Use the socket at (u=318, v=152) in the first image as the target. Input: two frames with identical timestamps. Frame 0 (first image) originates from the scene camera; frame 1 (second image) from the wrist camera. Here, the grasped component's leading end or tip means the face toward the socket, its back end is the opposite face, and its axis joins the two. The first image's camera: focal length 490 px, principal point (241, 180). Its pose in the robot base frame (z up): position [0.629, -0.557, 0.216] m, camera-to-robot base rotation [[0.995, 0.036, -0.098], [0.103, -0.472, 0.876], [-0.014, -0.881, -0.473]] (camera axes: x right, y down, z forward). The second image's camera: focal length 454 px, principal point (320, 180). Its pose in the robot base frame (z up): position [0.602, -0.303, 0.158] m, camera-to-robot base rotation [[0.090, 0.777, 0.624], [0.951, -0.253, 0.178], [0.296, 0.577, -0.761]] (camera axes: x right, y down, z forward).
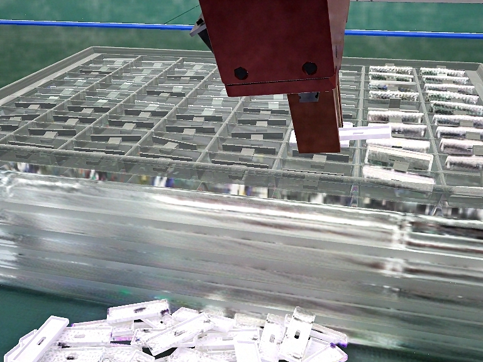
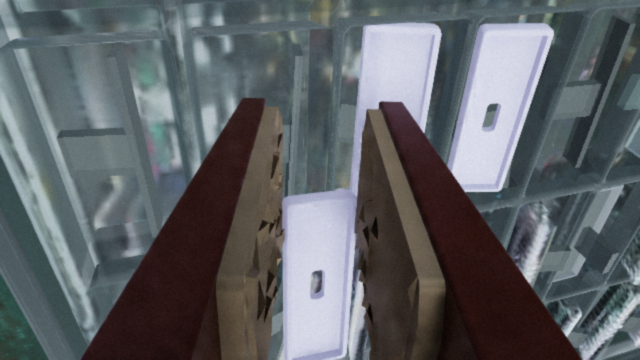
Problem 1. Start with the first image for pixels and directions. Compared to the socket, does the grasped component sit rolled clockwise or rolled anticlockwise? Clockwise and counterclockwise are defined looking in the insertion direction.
Clockwise
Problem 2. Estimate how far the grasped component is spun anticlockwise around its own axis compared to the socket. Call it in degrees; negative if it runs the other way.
-3
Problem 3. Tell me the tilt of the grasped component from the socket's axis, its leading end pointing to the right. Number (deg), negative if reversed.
9
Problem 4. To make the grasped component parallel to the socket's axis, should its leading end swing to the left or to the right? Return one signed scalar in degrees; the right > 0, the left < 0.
-9
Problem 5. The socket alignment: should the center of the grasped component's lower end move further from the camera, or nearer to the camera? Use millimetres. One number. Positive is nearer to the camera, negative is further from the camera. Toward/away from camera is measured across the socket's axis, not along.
5.4
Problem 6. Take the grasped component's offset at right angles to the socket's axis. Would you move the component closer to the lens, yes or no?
Yes
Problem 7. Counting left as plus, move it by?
21.2 mm
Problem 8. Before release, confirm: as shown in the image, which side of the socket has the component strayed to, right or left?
Right
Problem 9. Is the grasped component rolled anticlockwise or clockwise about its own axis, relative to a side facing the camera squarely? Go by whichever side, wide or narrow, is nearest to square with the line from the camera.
Clockwise
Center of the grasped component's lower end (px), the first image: (358, 135)
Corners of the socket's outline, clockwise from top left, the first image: (286, 142), (355, 148), (354, 163), (280, 157)
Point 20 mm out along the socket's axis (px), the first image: (321, 120)
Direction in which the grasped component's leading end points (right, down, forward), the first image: [0.18, 0.88, 0.45]
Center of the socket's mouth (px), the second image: (266, 156)
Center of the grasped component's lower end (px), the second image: (315, 279)
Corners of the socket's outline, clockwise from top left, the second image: (182, 38), (333, 27), (323, 236), (214, 256)
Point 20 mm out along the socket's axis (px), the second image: (298, 238)
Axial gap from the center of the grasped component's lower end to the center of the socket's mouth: 9.9 mm
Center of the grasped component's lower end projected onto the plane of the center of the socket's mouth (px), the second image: (300, 241)
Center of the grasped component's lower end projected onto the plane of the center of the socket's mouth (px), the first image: (356, 151)
